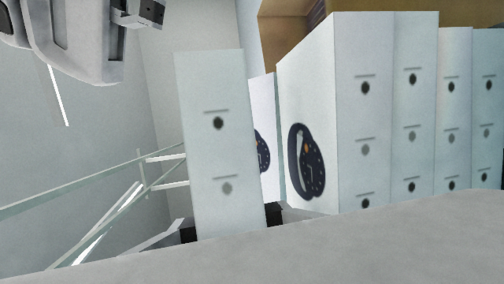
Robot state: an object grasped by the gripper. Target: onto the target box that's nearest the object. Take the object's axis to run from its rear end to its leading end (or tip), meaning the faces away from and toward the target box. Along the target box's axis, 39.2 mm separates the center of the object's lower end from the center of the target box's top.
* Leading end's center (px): (252, 188)
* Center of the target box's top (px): (302, 161)
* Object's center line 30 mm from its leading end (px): (210, 196)
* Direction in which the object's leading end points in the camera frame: [0.98, -0.13, 0.14]
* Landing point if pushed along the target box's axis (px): (303, 179)

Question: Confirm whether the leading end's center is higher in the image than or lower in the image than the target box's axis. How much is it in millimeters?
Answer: Lower, 13 mm

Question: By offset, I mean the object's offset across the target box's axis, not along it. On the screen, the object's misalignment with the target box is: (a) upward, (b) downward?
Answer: (b) downward

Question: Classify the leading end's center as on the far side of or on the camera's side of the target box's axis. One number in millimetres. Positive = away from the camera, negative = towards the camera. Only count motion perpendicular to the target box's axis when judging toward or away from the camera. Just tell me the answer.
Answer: 5

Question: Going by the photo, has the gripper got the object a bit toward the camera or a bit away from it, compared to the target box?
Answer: A bit away from the camera, 5 mm.

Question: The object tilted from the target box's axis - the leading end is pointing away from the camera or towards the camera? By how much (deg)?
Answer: Towards, 1°

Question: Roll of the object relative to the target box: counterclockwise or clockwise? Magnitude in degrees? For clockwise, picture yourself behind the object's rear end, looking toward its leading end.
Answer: Counterclockwise, 8°
